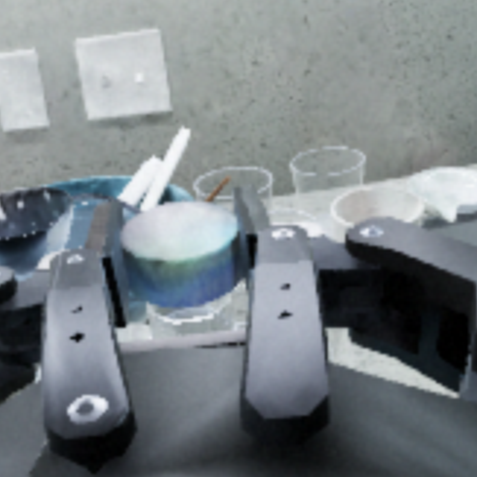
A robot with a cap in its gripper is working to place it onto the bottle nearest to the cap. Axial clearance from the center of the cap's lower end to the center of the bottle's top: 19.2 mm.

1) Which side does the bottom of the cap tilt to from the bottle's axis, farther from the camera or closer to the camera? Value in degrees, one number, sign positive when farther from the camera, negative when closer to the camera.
3
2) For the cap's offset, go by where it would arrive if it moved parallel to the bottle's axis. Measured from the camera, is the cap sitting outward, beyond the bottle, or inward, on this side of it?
Inward
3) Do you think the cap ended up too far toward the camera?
Yes
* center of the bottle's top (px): (188, 297)
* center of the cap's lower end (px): (185, 272)
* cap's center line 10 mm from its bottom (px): (181, 243)
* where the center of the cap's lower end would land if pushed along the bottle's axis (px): (192, 325)
